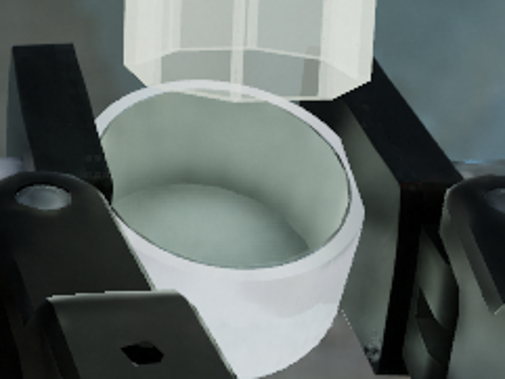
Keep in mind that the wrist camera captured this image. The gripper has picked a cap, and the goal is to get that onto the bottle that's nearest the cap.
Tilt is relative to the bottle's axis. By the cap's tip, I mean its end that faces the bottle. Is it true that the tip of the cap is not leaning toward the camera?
No
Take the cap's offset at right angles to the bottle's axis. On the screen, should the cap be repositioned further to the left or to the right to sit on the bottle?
It should be repositioned further to the right.
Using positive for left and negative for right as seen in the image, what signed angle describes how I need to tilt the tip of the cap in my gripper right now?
6°
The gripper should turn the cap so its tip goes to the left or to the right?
So the tip goes to the left.
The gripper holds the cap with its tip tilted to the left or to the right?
The tip is tilted to the right.
